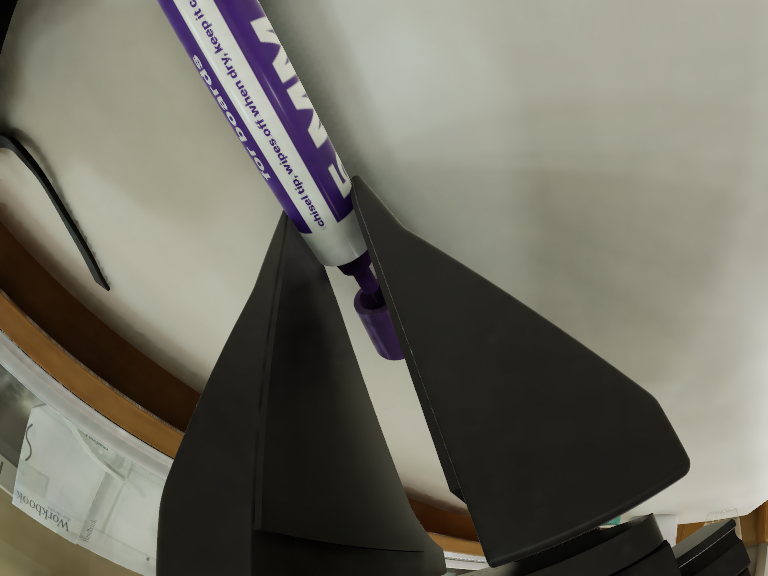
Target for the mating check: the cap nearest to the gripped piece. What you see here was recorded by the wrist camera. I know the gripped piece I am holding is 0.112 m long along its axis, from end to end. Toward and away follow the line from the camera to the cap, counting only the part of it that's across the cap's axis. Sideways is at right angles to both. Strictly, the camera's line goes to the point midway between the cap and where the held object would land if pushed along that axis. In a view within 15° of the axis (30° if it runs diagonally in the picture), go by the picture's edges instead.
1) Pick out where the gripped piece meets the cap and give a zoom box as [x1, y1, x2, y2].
[290, 180, 460, 350]
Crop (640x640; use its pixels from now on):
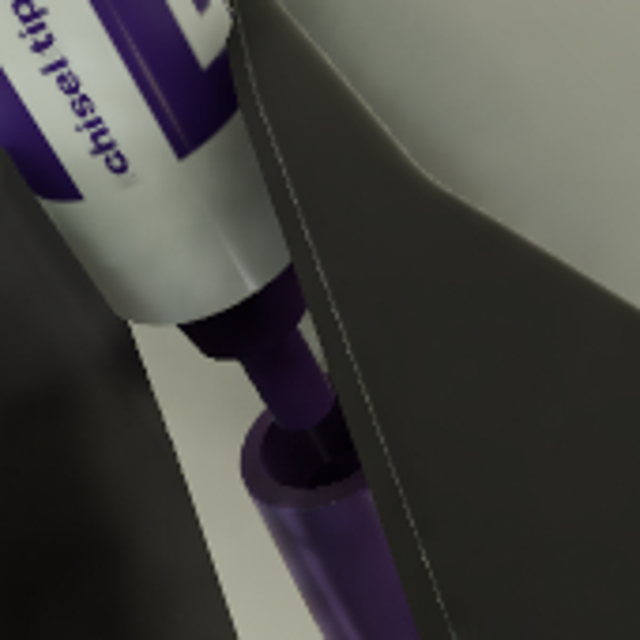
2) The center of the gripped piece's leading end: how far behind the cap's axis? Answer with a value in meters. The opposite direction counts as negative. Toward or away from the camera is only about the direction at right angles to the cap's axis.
-0.0033
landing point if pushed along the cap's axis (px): (334, 460)
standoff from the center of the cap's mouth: 0.0046 m
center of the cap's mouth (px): (324, 434)
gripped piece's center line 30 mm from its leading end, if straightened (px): (140, 107)
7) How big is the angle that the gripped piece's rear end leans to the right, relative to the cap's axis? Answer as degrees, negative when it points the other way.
-1
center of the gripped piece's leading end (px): (313, 422)
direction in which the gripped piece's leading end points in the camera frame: [0.35, 0.64, 0.68]
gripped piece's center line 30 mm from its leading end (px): (136, 116)
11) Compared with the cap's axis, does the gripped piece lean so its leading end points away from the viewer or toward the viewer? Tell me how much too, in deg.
away, 1 deg
